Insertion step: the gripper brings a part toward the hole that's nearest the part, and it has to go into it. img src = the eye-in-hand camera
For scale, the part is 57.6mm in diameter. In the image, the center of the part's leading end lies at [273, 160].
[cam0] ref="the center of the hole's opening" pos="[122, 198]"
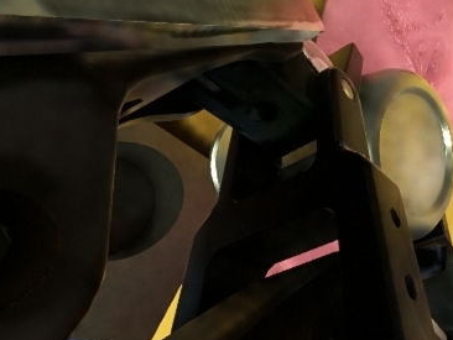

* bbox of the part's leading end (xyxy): [208, 101, 321, 223]
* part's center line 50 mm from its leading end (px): [345, 156]
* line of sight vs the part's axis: 30°
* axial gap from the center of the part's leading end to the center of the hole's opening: 86 mm
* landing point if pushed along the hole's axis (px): [178, 186]
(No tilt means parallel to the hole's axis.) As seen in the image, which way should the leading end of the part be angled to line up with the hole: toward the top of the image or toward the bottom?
bottom
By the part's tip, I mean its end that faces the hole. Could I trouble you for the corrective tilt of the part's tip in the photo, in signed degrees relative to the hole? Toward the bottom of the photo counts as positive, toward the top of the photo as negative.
+6°
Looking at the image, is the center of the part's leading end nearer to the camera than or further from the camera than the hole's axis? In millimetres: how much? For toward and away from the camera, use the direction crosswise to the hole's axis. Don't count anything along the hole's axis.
further, 28 mm
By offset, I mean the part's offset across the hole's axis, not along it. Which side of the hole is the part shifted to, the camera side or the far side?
The far side, 28 mm.
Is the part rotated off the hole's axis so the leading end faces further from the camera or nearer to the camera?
further
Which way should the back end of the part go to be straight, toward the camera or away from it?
Away from the camera, by 12°.
